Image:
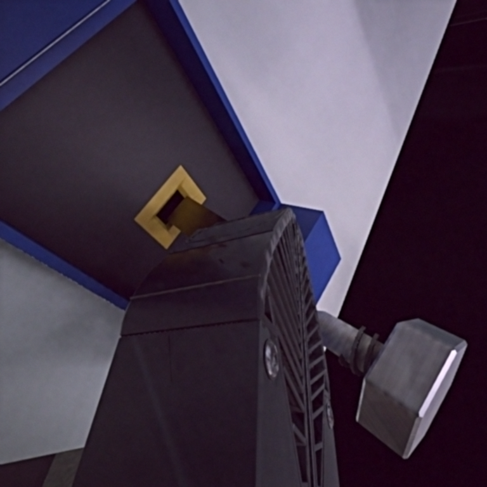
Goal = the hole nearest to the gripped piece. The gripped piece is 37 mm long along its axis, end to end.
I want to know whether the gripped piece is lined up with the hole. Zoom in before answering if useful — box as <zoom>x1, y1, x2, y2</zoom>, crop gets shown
<zoom>130, 160, 240, 270</zoom>
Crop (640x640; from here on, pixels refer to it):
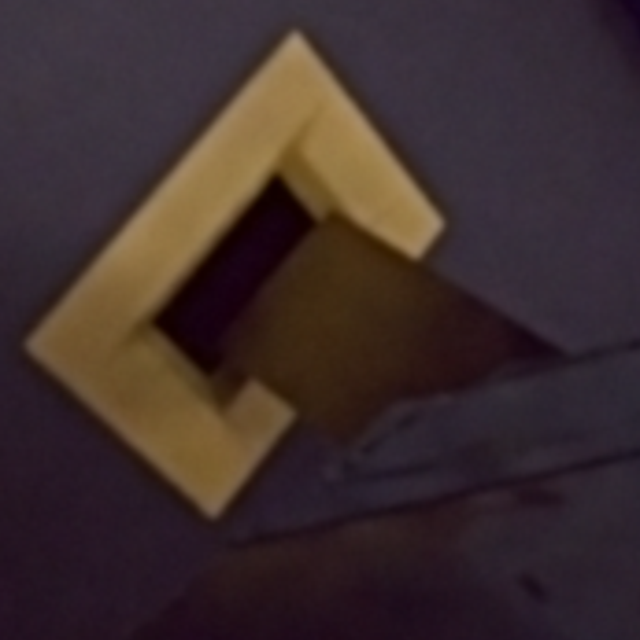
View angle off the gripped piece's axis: 34°
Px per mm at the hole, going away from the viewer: 13.4

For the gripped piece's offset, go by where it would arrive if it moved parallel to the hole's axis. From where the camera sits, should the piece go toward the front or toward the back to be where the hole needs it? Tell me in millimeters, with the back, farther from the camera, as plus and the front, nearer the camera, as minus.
-2.1 mm

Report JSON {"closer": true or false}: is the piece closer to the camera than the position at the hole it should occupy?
{"closer": false}
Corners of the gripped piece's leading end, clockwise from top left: (331, 207), (373, 248), (258, 383), (212, 346)

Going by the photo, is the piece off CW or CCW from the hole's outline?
It's off 6° CCW.

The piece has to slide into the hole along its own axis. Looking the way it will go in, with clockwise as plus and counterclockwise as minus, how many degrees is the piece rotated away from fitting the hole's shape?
-6°
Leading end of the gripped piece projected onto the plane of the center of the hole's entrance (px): (281, 292)
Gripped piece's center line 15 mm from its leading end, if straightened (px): (449, 339)
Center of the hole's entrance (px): (255, 279)
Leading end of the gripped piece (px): (294, 296)
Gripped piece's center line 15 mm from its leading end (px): (418, 381)
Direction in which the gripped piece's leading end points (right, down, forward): [-0.62, -0.40, 0.68]

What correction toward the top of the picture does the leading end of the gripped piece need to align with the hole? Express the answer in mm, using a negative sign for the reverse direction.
+0.4

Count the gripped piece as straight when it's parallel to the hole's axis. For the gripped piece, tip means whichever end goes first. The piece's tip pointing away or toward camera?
away

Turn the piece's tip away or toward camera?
toward
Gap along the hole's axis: 1.4 mm

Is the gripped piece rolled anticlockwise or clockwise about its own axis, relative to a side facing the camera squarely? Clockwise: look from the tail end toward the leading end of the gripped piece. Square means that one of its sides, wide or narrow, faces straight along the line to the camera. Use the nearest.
Clockwise
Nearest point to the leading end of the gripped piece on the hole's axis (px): (268, 282)
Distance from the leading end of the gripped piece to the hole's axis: 2.2 mm
